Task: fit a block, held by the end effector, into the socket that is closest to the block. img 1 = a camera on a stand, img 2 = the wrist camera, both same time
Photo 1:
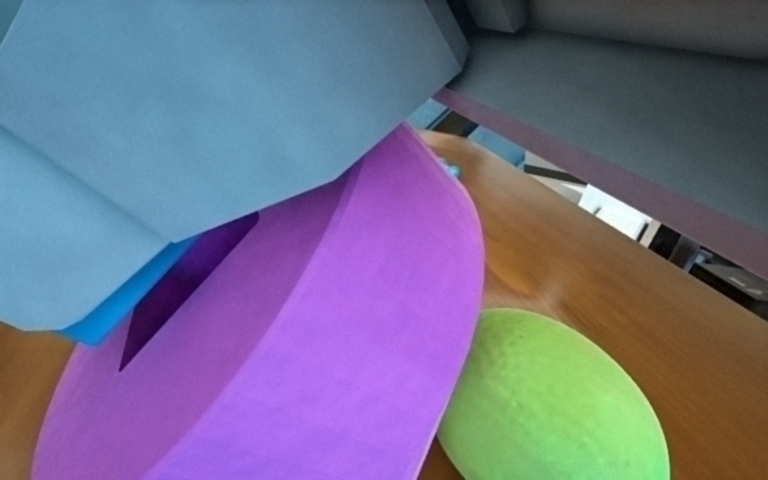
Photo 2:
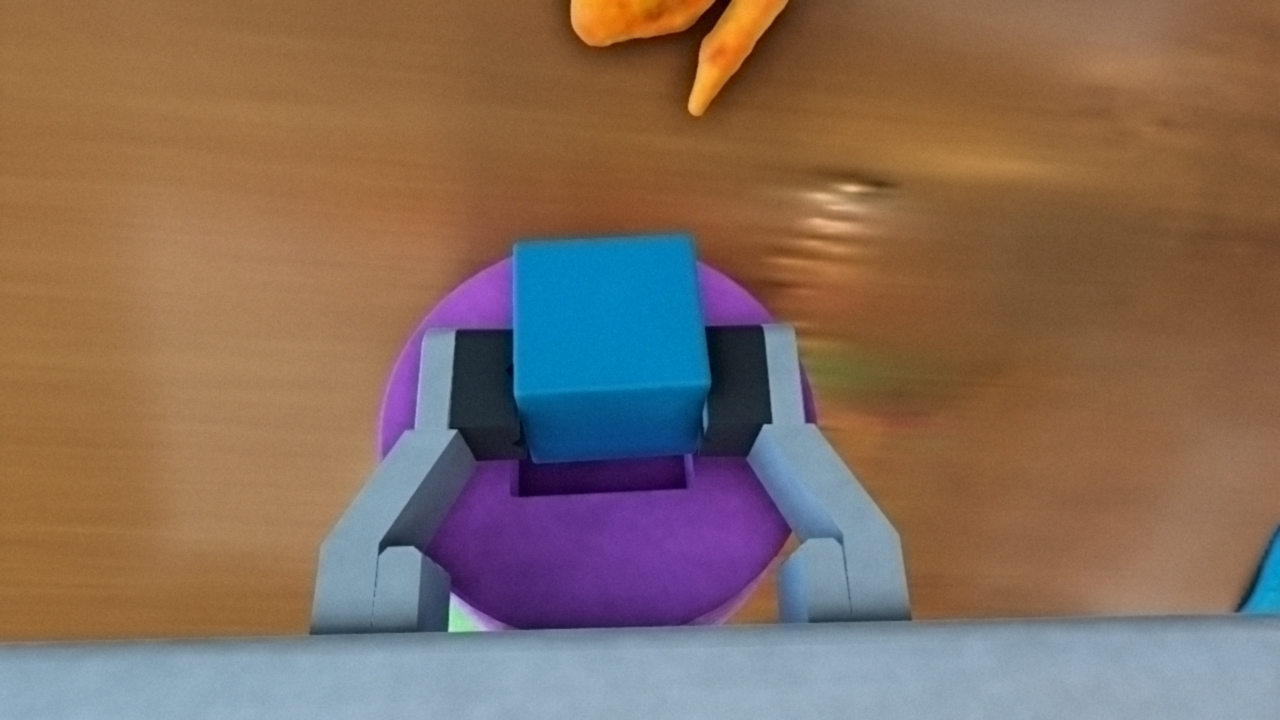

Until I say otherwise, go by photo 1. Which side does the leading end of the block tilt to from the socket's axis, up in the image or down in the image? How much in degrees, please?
Down, 1 degree

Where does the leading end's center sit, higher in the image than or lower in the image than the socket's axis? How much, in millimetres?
Lower, 1.7 mm

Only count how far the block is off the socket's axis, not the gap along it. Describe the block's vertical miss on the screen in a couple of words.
Too far down

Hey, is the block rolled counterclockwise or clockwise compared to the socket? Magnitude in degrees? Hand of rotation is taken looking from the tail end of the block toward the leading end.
Counterclockwise, 1 degree

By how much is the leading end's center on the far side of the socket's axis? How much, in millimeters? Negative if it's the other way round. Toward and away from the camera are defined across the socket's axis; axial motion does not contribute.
3.2

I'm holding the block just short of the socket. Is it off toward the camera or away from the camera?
It's off away from the camera.

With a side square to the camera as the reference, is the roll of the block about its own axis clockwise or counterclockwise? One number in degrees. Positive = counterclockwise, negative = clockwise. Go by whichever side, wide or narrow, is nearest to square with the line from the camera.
-25

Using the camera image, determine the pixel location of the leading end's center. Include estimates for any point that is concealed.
x=163, y=239

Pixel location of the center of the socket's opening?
x=191, y=244

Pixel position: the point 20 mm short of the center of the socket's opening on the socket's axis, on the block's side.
x=65, y=171

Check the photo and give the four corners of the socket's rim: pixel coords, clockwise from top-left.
x=244, y=149, x=260, y=220, x=117, y=375, x=146, y=259

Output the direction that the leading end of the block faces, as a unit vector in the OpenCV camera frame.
[0.62, 0.54, 0.57]

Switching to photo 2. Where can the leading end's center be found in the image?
x=610, y=390

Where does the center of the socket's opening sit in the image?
x=599, y=413

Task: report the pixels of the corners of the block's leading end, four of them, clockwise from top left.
x=530, y=330, x=681, y=322, x=696, y=455, x=532, y=465

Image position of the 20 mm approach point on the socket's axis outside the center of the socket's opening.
x=597, y=360

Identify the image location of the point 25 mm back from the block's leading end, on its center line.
x=608, y=321

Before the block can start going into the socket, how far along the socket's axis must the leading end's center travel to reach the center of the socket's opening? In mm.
3.3 mm

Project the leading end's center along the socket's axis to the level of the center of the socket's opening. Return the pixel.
x=610, y=398

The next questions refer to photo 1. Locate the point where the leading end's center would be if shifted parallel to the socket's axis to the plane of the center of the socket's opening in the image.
x=180, y=250

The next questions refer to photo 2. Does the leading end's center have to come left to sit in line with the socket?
Yes

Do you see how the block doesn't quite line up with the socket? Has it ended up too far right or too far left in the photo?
It's ended up too far right.
